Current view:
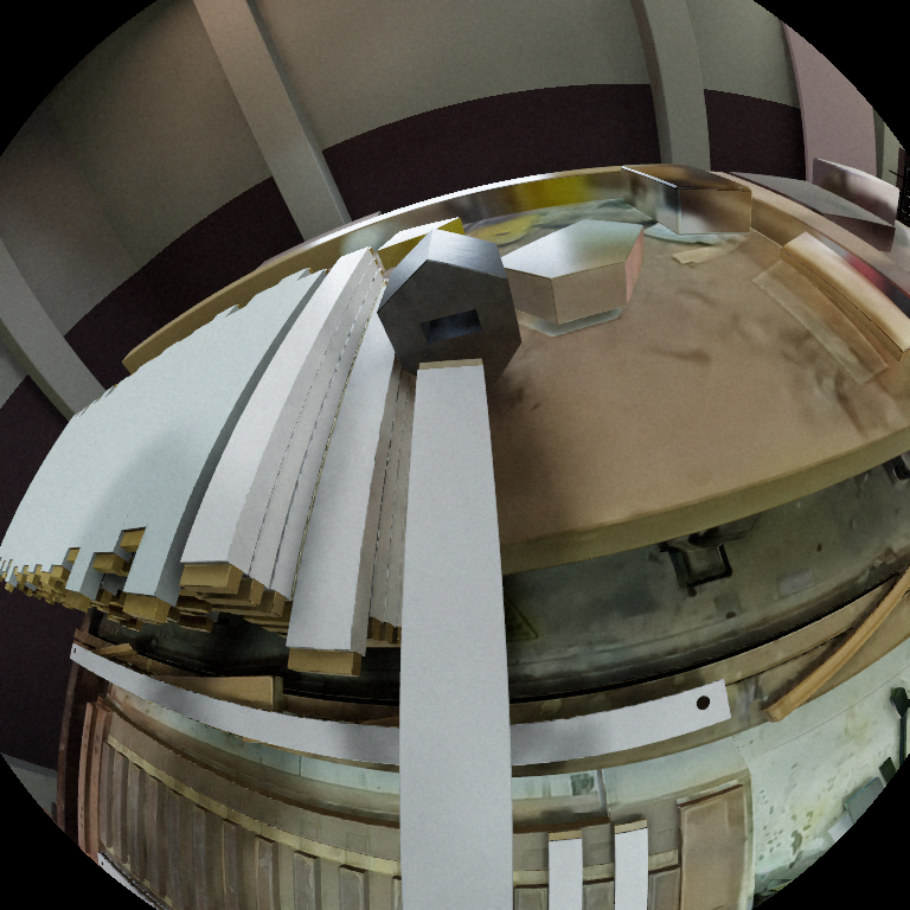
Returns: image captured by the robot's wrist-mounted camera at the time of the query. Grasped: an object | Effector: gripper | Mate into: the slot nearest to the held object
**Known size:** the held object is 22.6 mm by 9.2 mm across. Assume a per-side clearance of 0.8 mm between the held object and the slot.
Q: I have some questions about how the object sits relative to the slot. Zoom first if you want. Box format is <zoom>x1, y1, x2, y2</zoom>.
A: <zoom>260, 230, 590, 560</zoom>
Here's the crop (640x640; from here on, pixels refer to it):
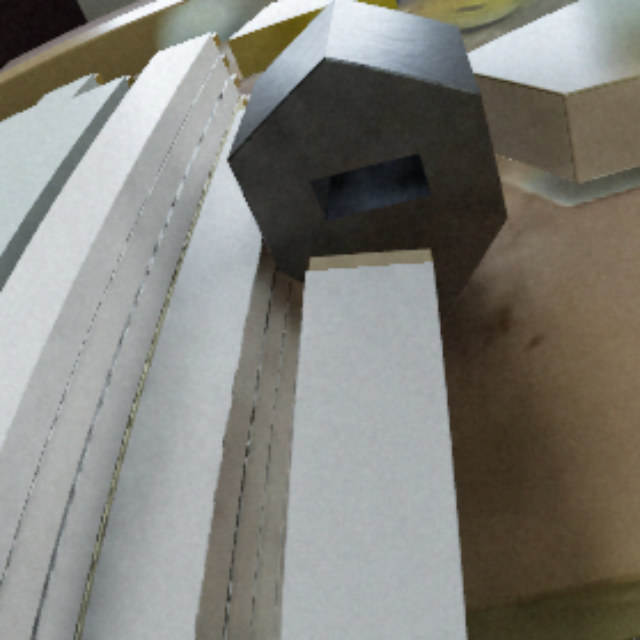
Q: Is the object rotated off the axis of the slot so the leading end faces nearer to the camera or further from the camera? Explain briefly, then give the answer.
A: If it were straight, the object would be seen about 36° from end-on
It's seen about 40° from end-on
Its rear end leans 40 - 36 = 4° further from the camera, so its leading end points nearer to the camera
Final answer: Nearer
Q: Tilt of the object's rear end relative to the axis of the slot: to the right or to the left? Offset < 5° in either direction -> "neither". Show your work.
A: Leading end at (371, 261)
50 mm back along its center line: (373, 489)
If it were straight, that would be at (370, 475)
The difference has a component of 3.3 px to the right
At about 7.14 px/mm, that's 3.3 / 7.14 = 0.5 mm
Its rear end leans asin(0.5 / 50) = 1° that way, so its leading end points to the left
Final answer: neither
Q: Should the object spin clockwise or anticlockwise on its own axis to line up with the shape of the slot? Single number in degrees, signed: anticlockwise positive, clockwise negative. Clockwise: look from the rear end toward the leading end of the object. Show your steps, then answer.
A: Across its leading end, its midline runs from (311, 266) to (431, 257)
Matched to the slot, that would run from (314, 275) to (430, 248)
So it's rolled about 11° clockwise
Final answer: +11
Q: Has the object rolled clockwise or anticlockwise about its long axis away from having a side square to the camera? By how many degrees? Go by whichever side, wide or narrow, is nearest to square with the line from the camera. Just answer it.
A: Anticlockwise, 5°
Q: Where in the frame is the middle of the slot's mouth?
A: (371, 187)
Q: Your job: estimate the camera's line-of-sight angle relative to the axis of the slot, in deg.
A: 30°
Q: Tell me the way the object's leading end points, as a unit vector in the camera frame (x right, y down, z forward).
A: [-0.01, -0.80, 0.60]
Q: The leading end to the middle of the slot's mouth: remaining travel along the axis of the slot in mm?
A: 27.6 mm
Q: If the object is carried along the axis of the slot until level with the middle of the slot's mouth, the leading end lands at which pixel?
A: (371, 188)
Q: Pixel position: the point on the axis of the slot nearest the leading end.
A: (370, 260)
